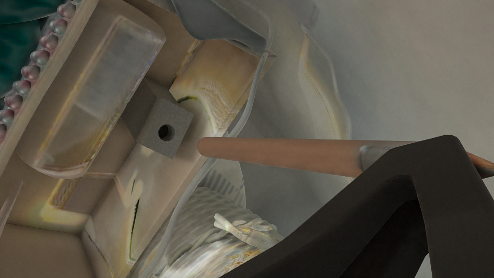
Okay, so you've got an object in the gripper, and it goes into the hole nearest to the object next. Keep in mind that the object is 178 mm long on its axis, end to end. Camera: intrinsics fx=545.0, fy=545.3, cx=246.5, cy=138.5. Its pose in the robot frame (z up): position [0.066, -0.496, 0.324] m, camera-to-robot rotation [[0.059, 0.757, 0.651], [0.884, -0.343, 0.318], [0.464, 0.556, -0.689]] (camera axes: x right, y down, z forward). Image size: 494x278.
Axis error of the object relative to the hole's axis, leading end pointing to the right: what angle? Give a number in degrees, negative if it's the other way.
1
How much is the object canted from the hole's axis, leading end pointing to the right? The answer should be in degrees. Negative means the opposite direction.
1
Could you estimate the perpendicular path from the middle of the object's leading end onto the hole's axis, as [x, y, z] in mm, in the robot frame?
[1.0, 0.9, 0.6]
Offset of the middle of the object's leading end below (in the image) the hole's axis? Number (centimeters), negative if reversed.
-0.08
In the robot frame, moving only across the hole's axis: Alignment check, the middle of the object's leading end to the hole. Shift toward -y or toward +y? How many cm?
0.09 cm +y
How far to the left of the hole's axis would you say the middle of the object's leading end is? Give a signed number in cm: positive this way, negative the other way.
0.12
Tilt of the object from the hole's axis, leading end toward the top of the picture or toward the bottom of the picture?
Down
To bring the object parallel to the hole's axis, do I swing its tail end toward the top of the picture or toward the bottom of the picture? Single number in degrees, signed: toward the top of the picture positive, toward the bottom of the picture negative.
-5
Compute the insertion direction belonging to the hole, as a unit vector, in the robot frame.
[0.51, 0.00, -0.86]
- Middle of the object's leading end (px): (206, 146)
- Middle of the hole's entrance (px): (166, 132)
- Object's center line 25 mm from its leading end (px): (223, 148)
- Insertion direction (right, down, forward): [-0.37, -0.10, 0.92]
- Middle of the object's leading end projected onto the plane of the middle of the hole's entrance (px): (164, 131)
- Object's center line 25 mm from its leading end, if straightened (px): (224, 153)
